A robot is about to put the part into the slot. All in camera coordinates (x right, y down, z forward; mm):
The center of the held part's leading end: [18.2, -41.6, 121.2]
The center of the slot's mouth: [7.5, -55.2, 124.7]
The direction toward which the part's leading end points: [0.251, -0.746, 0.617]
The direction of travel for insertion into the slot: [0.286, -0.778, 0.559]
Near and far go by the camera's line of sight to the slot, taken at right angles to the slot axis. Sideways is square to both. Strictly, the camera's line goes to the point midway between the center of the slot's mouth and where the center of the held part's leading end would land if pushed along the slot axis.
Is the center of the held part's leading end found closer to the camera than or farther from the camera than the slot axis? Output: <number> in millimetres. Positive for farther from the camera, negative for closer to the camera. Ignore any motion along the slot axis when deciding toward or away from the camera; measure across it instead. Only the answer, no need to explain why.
1.2
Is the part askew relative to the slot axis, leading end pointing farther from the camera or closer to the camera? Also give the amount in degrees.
Farther, 4°
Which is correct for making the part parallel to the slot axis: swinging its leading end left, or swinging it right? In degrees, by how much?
Right, 1°
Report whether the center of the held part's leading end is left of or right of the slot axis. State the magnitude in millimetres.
Right, 14.9 mm
